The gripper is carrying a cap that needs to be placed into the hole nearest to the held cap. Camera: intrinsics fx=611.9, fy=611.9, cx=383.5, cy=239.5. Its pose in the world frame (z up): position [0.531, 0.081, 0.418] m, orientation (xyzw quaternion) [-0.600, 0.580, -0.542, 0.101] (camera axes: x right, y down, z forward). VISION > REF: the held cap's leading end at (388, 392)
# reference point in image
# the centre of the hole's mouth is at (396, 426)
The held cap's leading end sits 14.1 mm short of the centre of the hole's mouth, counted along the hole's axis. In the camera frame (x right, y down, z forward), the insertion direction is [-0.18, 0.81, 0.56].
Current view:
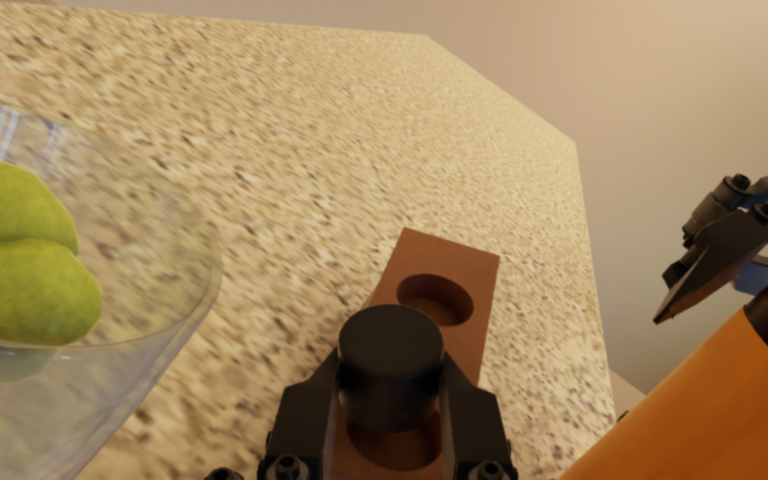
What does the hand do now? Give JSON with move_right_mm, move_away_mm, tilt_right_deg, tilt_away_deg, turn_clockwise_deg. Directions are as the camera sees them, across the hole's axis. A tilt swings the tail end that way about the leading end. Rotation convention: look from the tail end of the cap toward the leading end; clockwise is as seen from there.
{"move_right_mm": 5.3, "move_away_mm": 0.2, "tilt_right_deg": 9, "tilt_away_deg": 2, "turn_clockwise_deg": 0}
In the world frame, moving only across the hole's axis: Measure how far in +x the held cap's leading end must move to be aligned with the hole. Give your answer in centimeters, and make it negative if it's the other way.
-0.24
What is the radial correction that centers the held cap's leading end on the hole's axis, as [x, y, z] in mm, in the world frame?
[-2.4, -4.4, 1.8]
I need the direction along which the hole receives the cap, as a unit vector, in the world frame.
[0.00, -0.38, -0.92]
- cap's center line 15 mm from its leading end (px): (390, 358)
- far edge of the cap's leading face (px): (398, 357)
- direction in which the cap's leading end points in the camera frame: [-0.03, 0.82, 0.57]
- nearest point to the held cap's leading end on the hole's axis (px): (404, 397)
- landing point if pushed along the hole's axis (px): (380, 421)
